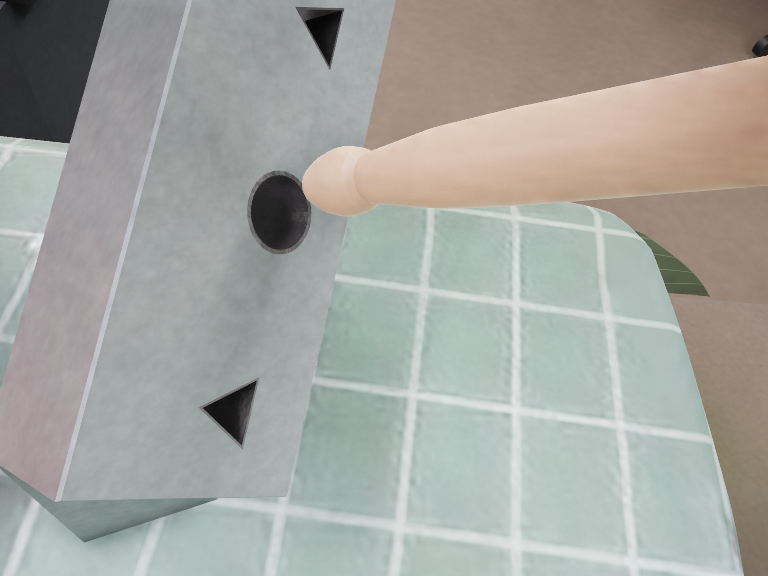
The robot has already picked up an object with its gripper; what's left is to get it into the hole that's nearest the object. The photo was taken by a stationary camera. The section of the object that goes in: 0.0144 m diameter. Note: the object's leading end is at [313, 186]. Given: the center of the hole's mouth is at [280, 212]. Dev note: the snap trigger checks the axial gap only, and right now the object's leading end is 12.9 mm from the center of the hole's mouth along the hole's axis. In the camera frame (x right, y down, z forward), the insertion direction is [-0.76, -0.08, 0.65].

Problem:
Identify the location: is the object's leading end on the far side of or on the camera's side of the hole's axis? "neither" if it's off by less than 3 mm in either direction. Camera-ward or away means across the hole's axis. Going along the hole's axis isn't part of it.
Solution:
neither
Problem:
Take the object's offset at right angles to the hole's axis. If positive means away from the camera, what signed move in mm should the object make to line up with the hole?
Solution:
+1.3 mm
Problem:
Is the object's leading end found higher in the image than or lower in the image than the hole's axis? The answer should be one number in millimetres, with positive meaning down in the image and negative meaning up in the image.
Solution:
-5.8
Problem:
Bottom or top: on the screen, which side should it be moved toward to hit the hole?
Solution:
bottom
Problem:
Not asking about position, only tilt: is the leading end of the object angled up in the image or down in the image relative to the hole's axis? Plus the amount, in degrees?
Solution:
4 degrees down
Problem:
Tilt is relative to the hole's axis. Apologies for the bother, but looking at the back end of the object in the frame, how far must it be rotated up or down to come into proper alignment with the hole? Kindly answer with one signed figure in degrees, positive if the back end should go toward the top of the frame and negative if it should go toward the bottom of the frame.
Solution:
-4°
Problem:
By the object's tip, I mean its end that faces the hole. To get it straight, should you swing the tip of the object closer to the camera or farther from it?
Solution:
closer
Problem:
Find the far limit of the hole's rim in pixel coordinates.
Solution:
[308, 211]
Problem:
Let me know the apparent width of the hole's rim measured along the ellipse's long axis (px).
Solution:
75
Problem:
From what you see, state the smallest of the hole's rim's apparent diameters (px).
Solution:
57
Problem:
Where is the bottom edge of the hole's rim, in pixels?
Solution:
[282, 249]
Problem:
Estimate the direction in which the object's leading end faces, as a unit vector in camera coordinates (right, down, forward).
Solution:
[-0.71, -0.02, 0.70]
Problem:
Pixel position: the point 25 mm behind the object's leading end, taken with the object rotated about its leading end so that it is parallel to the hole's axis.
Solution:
[402, 183]
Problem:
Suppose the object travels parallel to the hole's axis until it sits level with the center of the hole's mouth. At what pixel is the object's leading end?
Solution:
[275, 187]
